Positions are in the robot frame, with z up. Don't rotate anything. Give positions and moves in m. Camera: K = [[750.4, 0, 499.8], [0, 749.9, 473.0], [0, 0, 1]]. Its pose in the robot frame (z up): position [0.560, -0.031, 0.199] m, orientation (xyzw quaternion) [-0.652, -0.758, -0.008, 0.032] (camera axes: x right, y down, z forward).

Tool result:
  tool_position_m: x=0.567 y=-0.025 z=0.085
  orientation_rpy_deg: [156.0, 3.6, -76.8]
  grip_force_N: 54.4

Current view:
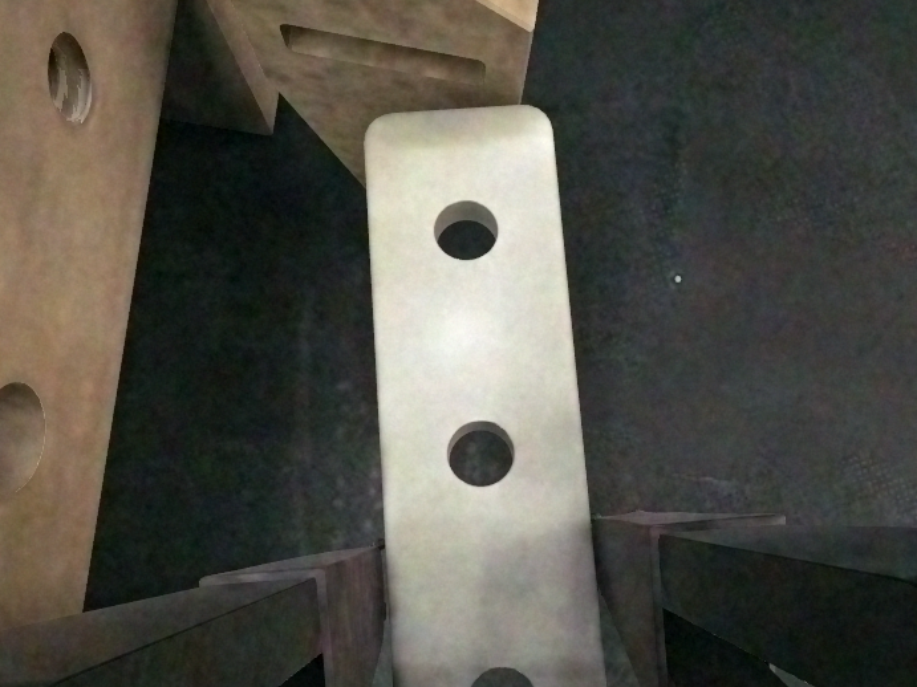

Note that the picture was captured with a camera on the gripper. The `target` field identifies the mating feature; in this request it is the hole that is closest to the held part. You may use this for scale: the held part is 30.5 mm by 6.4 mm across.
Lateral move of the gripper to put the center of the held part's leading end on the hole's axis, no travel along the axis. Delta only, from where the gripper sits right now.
x=0.000 y=-0.012 z=0.008
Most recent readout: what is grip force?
54.4 N
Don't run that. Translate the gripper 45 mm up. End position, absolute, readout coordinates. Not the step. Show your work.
Now at x=0.567 y=-0.025 z=0.085
Move by x=0.000 y=0.000 z=0.045
x: 0.567 + 0.000 = 0.567
y: -0.025 + 0.000 = -0.025
z: 0.085 + 0.045 = 0.130
=> x=0.567 y=-0.025 z=0.130
